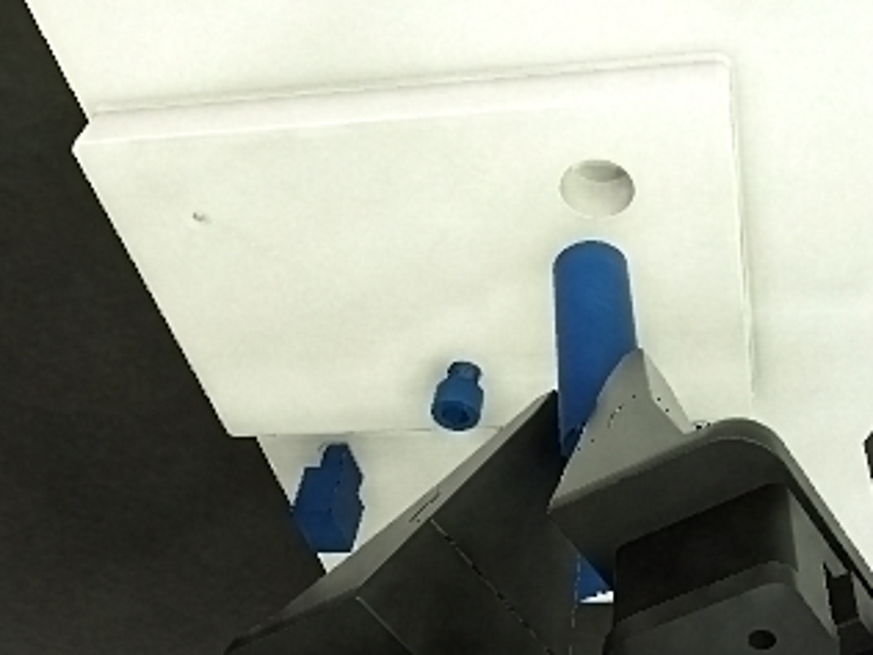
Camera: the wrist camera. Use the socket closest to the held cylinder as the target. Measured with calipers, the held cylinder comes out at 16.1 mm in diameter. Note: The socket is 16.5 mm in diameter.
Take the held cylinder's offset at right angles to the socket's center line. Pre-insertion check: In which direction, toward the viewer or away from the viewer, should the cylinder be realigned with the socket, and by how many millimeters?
Toward the viewer, 4.7 mm
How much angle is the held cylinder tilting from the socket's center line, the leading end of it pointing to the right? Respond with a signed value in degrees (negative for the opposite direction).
-7.4
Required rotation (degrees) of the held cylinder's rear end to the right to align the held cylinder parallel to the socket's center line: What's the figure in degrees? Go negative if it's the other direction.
-7.4
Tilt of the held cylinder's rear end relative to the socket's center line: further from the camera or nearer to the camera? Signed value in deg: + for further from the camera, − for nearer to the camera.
-1.4
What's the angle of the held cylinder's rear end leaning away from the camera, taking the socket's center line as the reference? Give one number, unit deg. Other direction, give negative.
-1.4
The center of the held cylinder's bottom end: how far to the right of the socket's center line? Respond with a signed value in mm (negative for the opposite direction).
0.4
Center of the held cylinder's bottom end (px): [590, 267]
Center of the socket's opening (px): [596, 189]
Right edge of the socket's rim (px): [634, 194]
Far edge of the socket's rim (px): [593, 218]
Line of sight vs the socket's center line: 38.8°
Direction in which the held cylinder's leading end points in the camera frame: [-0.06, -0.64, 0.76]
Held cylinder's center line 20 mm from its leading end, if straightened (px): [582, 334]
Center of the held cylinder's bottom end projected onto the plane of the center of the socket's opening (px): [596, 206]
